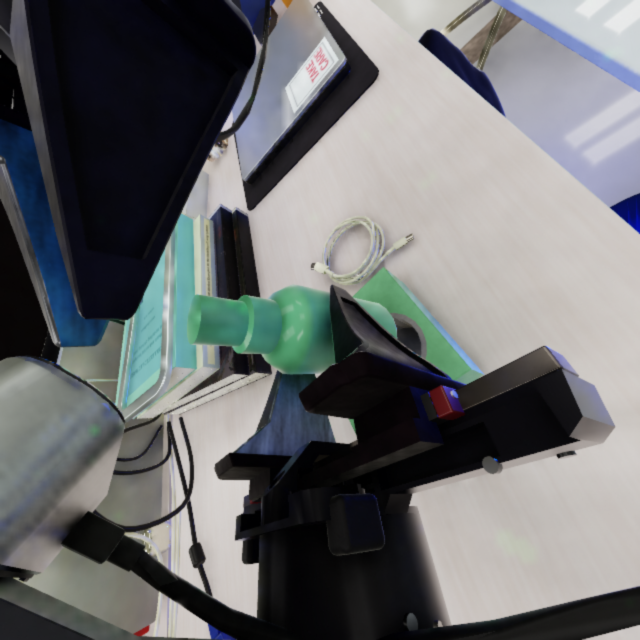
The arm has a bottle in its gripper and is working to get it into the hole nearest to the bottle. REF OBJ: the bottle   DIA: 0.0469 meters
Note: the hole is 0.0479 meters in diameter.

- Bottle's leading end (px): (369, 336)
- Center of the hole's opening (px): (388, 349)
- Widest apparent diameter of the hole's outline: 65 px
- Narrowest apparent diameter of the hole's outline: 60 px
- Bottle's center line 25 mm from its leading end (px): (342, 334)
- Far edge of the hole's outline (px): (362, 340)
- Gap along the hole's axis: 25.1 mm
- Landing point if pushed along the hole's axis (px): (385, 342)
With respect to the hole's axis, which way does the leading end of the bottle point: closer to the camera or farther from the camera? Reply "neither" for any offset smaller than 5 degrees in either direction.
Closer
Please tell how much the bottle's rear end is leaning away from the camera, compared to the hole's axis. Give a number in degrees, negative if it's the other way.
9
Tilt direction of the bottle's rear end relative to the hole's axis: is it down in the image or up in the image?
Down
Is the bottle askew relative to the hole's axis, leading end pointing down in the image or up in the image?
Up
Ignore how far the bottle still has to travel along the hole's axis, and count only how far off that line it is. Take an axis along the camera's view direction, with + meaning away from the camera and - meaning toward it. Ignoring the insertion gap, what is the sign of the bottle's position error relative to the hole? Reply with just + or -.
+
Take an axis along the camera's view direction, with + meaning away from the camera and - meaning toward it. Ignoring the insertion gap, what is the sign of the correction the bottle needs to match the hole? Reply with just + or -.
-
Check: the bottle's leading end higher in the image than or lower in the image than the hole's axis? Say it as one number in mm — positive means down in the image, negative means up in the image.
-3.8
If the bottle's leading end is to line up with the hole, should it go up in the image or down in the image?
Down
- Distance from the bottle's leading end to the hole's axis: 5.3 mm
